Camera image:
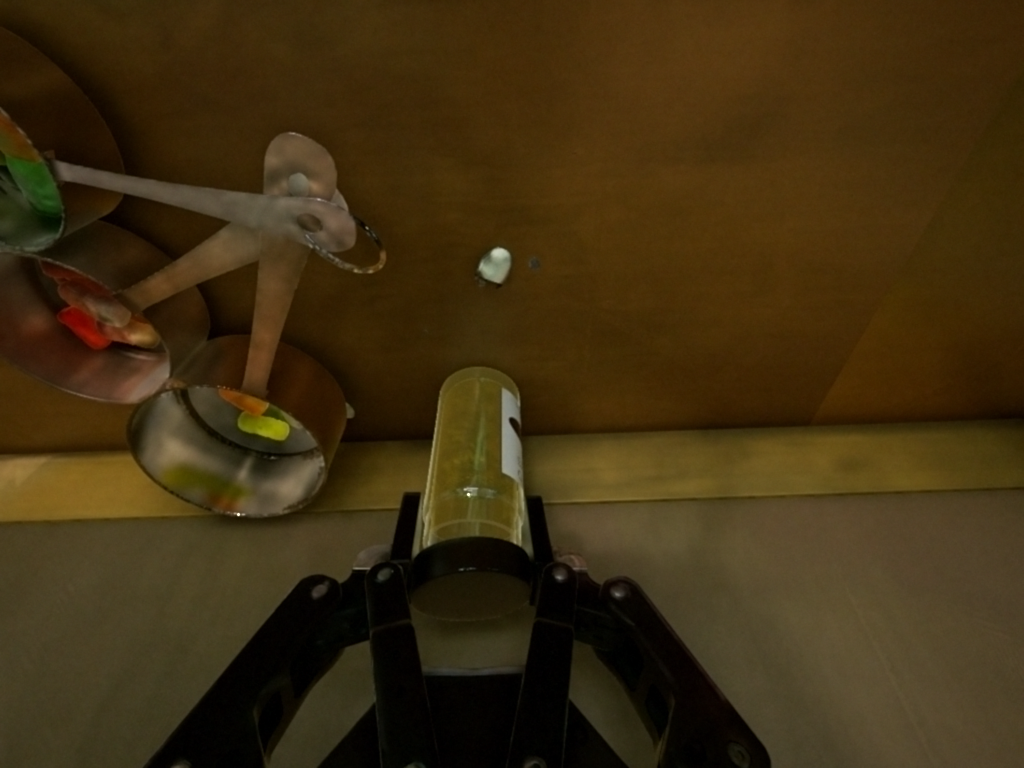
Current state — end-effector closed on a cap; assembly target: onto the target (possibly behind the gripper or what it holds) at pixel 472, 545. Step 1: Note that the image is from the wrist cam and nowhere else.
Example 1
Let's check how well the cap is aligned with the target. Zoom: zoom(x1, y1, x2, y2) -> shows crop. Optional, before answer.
zoom(370, 440, 580, 650)
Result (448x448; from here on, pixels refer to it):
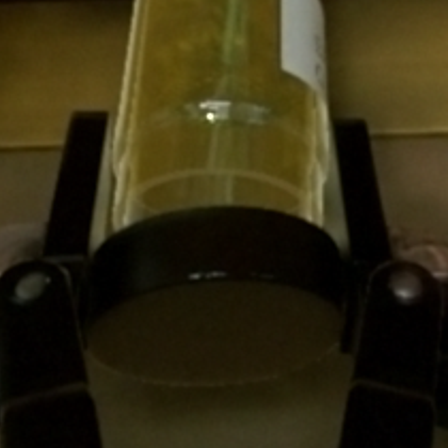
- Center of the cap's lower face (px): [215, 267]
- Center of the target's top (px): [218, 224]
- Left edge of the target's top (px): [111, 222]
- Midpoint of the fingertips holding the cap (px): [219, 150]
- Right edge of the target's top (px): [322, 227]
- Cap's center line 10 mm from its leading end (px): [216, 325]
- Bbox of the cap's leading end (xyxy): [88, 204, 341, 320]
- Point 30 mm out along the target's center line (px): [209, 398]
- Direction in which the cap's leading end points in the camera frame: [-0.08, -0.68, 0.73]
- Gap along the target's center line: 9 mm
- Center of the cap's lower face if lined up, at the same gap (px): [215, 273]
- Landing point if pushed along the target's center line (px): [218, 218]
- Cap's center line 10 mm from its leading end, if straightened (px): [213, 324]
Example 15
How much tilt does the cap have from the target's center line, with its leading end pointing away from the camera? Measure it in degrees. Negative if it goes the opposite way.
-1
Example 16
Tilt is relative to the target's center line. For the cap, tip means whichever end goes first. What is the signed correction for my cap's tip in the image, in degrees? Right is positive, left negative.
4°
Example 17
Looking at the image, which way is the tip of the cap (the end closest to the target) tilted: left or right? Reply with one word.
left
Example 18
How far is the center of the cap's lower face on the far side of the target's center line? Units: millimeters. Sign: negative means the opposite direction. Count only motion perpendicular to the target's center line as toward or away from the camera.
-2
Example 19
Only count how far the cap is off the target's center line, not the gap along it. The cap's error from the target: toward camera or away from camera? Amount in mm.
Toward camera, 2 mm.
